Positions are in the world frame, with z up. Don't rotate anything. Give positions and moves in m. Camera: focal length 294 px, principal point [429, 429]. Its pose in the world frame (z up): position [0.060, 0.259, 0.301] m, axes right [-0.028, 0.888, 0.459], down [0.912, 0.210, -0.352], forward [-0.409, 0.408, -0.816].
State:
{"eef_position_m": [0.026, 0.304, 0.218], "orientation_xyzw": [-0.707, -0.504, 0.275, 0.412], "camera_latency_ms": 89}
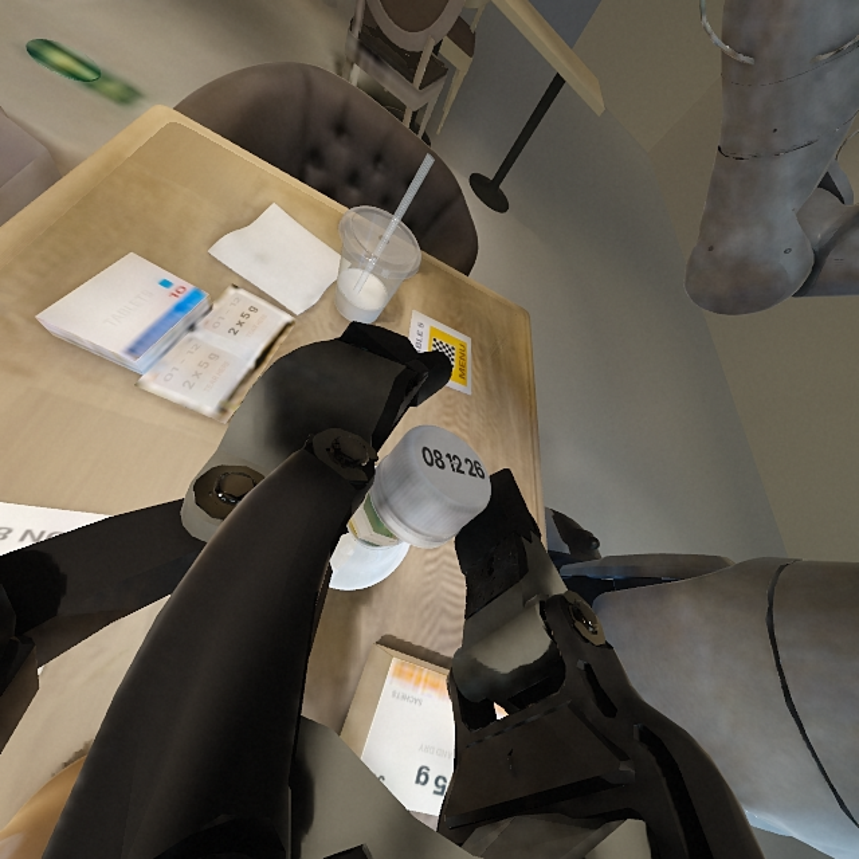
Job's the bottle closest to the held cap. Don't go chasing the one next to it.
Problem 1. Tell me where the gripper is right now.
[0.026, 0.304, 0.218]
